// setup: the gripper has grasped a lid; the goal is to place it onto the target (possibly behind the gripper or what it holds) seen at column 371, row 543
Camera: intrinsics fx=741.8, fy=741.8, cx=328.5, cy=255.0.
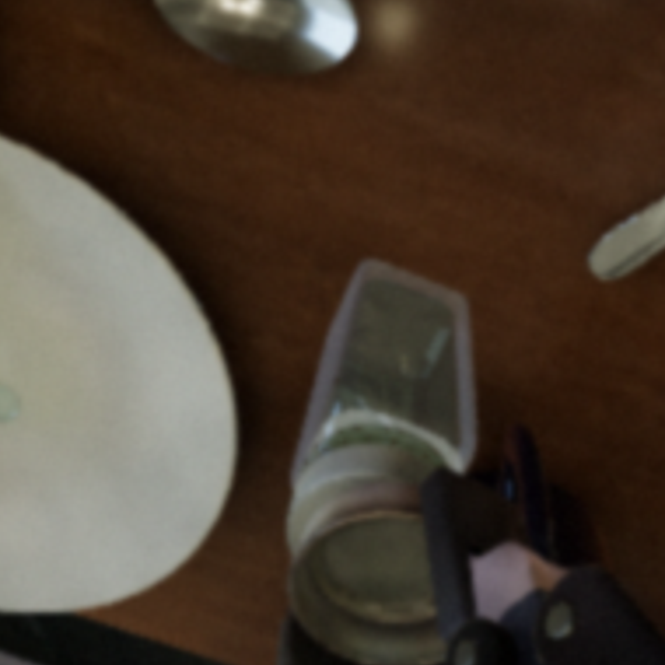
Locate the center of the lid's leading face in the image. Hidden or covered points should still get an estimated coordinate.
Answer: [393, 554]
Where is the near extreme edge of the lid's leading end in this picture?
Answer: [400, 480]
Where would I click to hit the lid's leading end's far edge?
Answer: [386, 621]
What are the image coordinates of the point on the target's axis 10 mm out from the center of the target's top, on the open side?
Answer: [367, 579]
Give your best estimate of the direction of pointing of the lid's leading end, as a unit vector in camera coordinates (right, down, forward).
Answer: [0.08, -0.39, 0.92]
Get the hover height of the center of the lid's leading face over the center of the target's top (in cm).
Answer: 0.63 cm
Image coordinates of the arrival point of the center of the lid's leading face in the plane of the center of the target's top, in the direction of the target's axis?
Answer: [394, 532]
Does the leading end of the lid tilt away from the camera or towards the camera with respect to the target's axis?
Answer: away
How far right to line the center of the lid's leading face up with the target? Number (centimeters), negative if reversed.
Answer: -0.50
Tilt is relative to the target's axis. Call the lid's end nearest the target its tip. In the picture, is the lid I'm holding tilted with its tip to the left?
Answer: Yes
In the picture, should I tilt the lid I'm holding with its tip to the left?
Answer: No
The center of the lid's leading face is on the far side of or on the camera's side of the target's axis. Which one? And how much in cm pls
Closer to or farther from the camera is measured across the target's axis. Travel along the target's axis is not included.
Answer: camera's side, 0.44 cm
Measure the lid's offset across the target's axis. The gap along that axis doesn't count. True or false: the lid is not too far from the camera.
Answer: True
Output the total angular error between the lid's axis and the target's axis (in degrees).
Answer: 4 deg
